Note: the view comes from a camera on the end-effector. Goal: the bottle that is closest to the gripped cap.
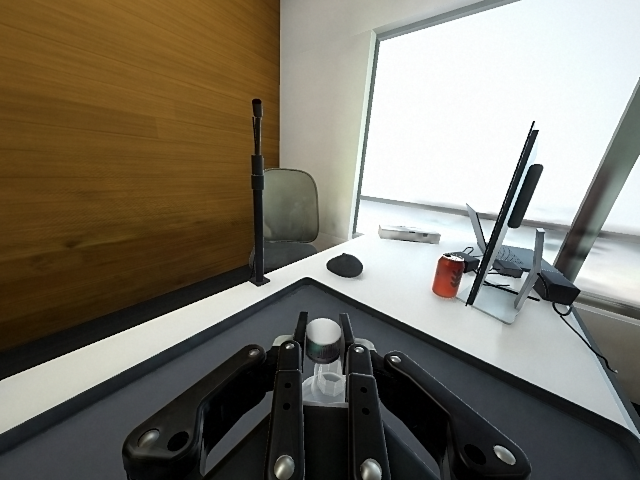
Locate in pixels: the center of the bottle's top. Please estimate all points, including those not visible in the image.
x=332, y=370

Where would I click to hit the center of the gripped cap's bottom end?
x=322, y=348

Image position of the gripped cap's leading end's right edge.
x=341, y=350

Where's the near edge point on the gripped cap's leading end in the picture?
x=320, y=364

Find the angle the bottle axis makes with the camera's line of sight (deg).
40

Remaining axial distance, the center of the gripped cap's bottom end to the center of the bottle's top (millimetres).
21 mm

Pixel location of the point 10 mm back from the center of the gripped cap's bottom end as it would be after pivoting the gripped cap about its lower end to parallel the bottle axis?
x=323, y=337

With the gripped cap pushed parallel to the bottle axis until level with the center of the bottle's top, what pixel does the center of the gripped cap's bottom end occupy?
x=320, y=369

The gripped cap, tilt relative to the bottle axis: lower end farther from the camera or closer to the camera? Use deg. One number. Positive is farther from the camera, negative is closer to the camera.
1

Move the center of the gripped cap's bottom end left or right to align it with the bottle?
Right

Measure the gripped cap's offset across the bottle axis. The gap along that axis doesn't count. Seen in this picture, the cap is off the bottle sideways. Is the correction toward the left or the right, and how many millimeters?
Toward the right, 9 mm
